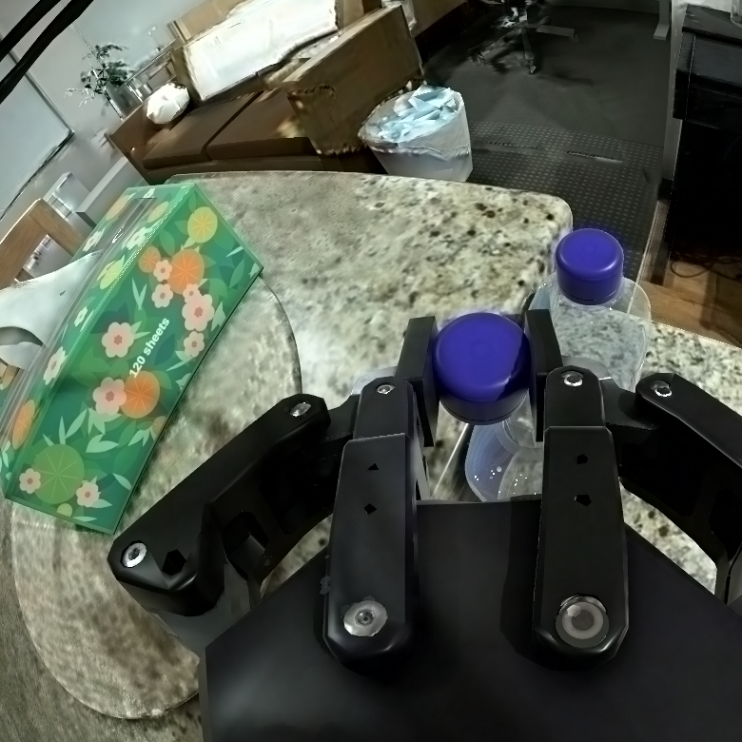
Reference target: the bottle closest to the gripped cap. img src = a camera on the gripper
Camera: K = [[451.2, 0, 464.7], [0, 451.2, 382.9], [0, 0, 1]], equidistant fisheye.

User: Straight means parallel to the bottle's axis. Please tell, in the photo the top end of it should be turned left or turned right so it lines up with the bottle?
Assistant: left
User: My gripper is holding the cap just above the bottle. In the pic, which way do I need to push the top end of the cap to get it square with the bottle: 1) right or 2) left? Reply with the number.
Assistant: 2
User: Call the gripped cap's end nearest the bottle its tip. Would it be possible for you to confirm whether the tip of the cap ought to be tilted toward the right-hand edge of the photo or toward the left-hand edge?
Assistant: It ought to be tilted toward the right-hand edge.
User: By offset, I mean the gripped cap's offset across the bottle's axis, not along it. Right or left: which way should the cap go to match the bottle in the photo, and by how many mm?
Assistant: Right, 14 mm
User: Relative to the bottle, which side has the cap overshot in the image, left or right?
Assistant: Left
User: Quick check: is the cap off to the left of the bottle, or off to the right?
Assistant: It's off to the left.
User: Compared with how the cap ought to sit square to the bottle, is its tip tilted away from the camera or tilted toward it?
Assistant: Away from the camera
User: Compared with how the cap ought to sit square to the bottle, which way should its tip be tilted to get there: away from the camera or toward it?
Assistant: Toward it
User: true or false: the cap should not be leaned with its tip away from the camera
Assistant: true
